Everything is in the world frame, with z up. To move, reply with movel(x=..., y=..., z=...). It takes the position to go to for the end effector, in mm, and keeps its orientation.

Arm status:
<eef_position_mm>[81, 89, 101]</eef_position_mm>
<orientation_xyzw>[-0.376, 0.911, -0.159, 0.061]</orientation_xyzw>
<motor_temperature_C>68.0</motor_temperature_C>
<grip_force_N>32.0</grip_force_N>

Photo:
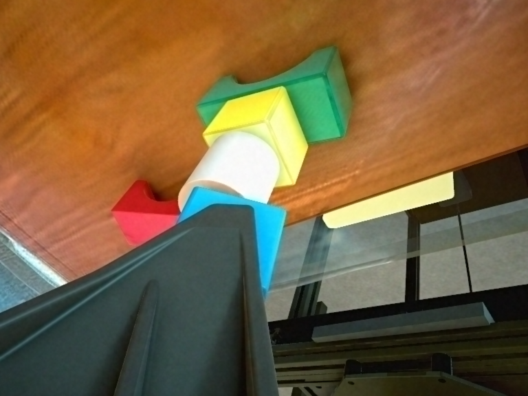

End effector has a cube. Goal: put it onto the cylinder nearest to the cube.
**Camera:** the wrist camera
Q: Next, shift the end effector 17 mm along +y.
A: movel(x=81, y=106, z=101)
